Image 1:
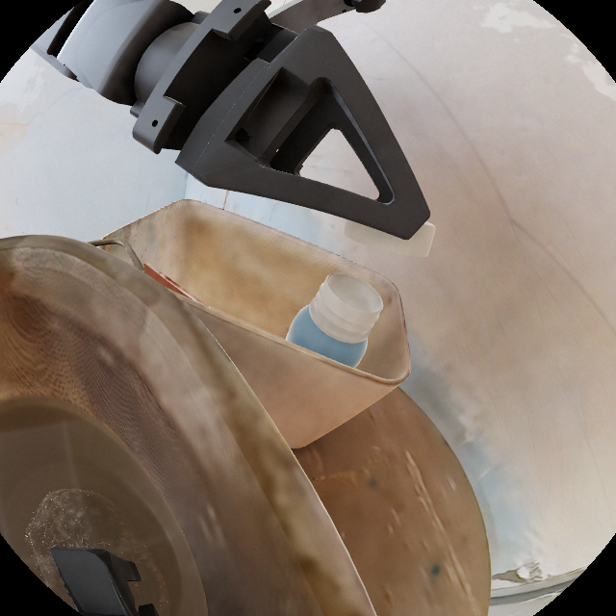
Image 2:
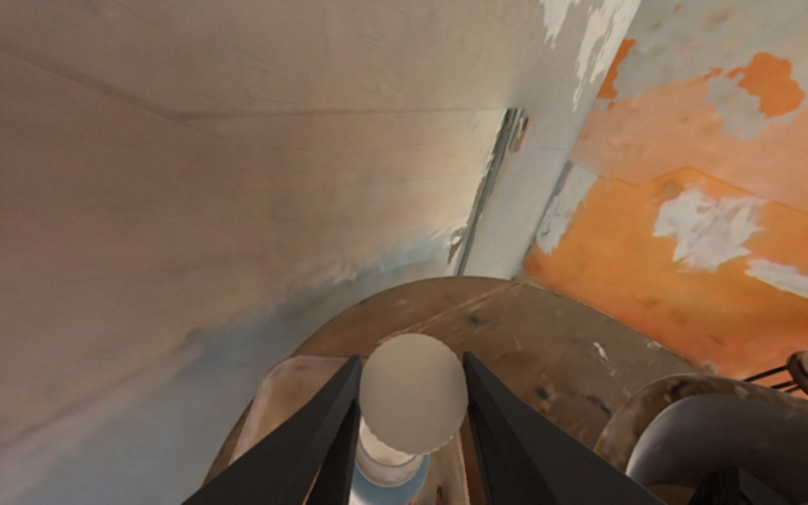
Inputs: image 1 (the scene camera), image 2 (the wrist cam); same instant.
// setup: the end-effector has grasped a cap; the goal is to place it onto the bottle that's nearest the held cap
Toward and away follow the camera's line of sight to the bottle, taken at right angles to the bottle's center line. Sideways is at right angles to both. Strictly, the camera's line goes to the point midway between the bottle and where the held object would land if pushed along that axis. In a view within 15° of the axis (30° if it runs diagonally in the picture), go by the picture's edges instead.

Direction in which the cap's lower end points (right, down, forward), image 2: [0.05, 0.62, 0.78]
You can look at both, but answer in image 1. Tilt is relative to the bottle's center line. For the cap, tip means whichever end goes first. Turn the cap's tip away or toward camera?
away
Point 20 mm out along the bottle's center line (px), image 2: (396, 407)
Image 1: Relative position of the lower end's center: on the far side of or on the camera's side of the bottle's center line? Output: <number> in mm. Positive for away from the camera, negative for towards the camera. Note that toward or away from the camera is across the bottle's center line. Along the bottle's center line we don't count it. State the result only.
-5.7
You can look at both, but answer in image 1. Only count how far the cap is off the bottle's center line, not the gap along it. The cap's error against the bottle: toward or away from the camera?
Toward
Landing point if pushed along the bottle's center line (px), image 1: (355, 296)
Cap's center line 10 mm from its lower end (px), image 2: (413, 388)
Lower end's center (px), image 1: (385, 242)
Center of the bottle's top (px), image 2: (392, 424)
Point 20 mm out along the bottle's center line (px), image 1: (373, 260)
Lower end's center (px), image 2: (413, 393)
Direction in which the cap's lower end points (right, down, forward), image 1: [-0.15, 0.88, 0.45]
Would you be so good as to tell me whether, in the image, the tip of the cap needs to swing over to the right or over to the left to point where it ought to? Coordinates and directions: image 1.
It needs to swing 15° over to the left.
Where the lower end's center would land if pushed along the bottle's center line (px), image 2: (404, 425)
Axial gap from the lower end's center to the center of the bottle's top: 33.3 mm
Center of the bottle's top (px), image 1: (355, 290)
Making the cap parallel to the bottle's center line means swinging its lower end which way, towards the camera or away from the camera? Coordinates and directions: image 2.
Towards
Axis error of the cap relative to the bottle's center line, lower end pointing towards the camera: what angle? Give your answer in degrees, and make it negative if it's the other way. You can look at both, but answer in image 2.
-15
